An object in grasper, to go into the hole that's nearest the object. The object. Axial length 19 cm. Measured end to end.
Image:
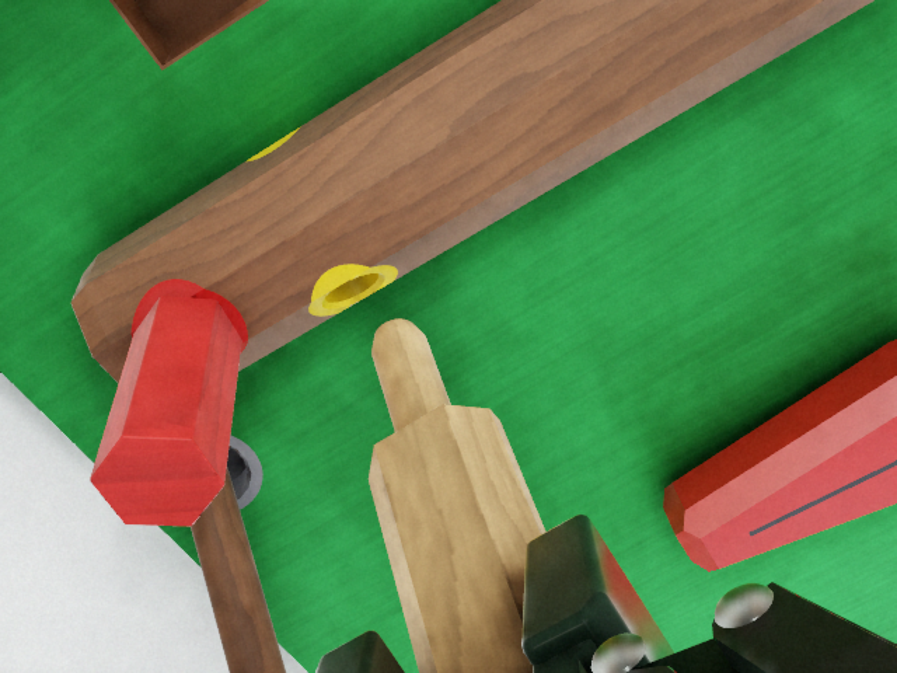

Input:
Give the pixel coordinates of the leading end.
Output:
[395, 334]

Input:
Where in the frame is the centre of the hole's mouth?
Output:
[353, 290]

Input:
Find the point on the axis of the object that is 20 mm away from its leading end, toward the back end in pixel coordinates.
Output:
[429, 437]

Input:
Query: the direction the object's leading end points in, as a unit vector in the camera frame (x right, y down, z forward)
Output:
[-0.26, -0.66, 0.71]

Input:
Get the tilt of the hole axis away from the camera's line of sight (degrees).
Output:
71

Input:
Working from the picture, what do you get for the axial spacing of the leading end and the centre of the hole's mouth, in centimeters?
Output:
0.9

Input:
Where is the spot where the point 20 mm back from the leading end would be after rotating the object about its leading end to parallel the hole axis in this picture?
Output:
[456, 460]

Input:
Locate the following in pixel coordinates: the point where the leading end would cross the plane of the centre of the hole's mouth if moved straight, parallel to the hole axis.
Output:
[369, 282]

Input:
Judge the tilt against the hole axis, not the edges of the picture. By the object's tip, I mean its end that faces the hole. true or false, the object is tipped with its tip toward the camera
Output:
false

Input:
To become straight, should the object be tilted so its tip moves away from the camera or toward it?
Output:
It should be tilted so its tip moves toward the camera.

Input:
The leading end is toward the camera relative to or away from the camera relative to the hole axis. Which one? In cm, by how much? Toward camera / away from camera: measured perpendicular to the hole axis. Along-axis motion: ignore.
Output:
0.0 cm

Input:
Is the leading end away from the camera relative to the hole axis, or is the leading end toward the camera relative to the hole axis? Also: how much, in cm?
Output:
0.0 cm

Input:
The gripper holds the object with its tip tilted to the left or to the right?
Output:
The tip is tilted to the right.

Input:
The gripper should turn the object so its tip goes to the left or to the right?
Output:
So the tip goes to the left.
